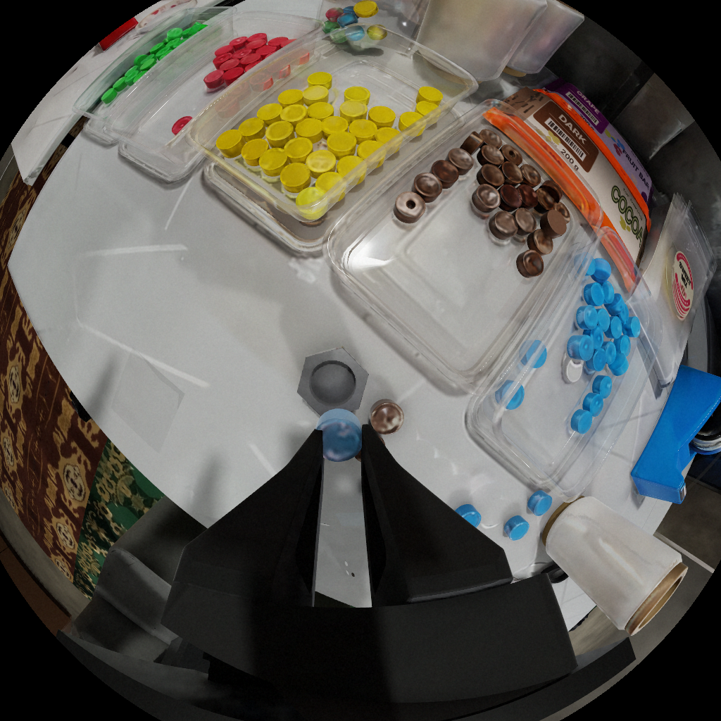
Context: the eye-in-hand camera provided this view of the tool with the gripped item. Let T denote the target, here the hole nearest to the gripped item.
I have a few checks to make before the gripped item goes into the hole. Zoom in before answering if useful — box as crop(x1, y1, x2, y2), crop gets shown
crop(260, 300, 430, 470)
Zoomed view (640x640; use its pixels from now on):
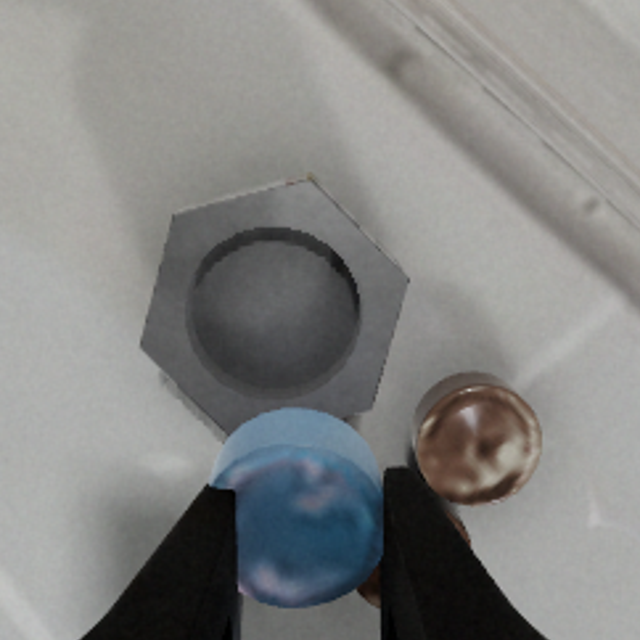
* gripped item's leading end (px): [296, 484]
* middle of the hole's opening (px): [272, 314]
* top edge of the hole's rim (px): [271, 225]
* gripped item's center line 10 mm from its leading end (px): [294, 523]
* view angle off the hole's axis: 9 deg
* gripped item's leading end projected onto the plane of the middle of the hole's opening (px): [298, 432]
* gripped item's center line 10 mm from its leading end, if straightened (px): [295, 514]
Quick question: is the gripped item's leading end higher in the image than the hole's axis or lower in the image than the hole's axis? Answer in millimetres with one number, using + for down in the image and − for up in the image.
16.0
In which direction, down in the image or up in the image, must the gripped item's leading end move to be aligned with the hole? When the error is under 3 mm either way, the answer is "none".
up
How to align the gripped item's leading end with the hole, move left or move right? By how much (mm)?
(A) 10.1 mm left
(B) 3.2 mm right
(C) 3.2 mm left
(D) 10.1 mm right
C
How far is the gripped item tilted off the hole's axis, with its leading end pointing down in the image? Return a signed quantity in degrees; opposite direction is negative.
-6
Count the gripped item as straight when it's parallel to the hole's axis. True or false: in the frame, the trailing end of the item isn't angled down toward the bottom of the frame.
False
